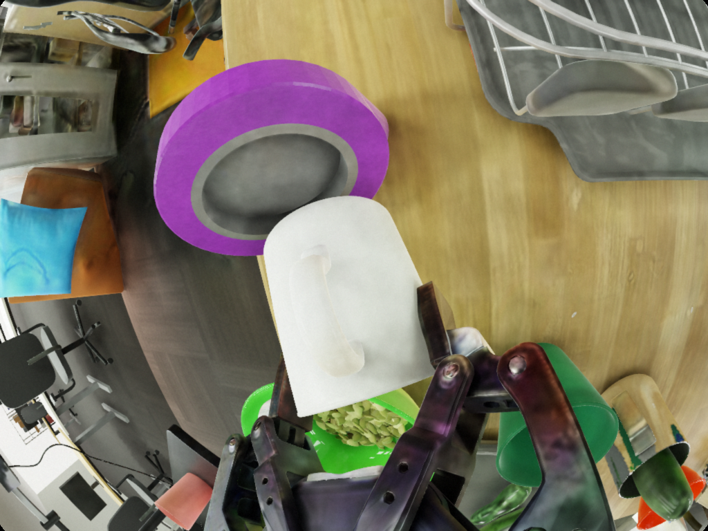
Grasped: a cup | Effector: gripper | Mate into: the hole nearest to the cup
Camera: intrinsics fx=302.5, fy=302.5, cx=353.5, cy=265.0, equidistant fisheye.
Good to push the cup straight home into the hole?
No. Shift the cup 17.5 mm left and 28.5 mm towards the camera. Then push it straight in.
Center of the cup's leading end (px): [326, 232]
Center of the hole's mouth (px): [276, 191]
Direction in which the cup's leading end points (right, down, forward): [-0.30, -0.86, 0.40]
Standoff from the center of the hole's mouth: 11.4 mm
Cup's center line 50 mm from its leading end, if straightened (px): [357, 322]
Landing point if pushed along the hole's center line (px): [320, 215]
